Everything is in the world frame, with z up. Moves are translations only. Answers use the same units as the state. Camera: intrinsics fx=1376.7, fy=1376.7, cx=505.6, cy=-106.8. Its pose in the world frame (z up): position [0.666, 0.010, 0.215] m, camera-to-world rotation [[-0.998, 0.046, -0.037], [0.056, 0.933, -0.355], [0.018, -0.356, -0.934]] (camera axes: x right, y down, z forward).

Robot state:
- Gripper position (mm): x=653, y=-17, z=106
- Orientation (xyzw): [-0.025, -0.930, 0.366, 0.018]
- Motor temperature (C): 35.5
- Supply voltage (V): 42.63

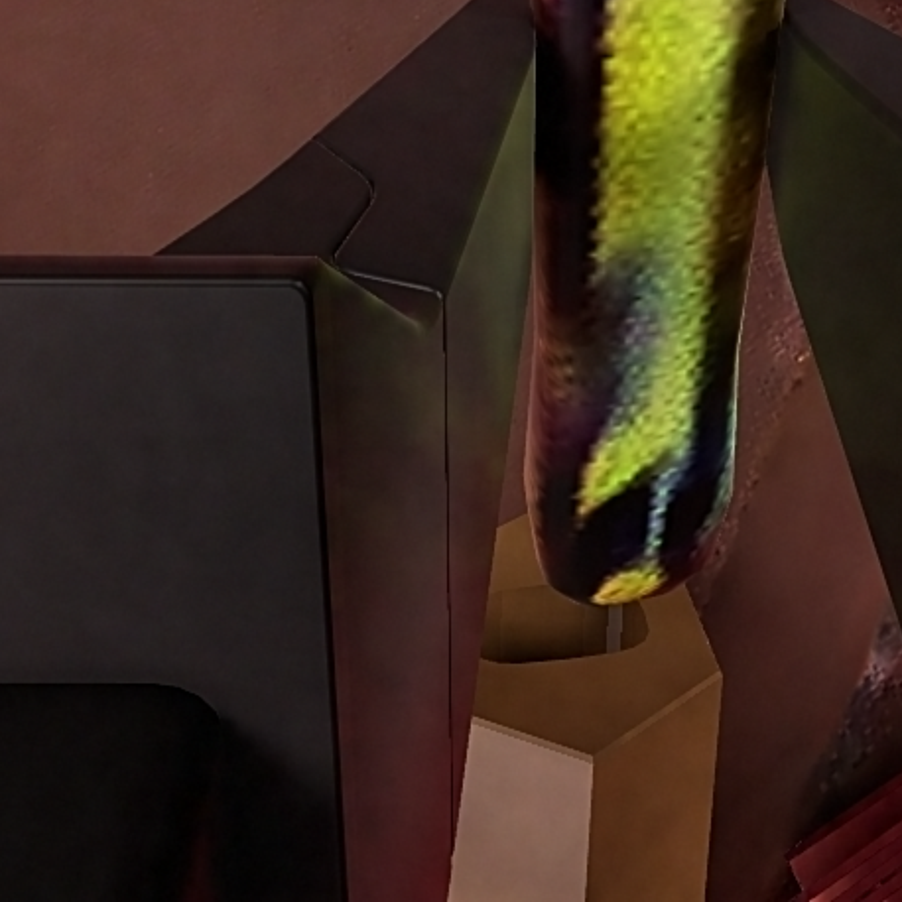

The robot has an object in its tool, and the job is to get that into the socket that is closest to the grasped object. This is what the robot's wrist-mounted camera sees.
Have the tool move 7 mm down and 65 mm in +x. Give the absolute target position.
x=718, y=-17, z=99

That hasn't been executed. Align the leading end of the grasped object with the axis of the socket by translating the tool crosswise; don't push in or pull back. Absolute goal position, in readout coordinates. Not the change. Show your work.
Now at x=653, y=-17, z=106
Move by x=5, y=-8, z=-12
x: 653 + 5 = 658
y: -17 - 8 = -25
z: 106 - 12 = 94
Answer: x=658, y=-25, z=94
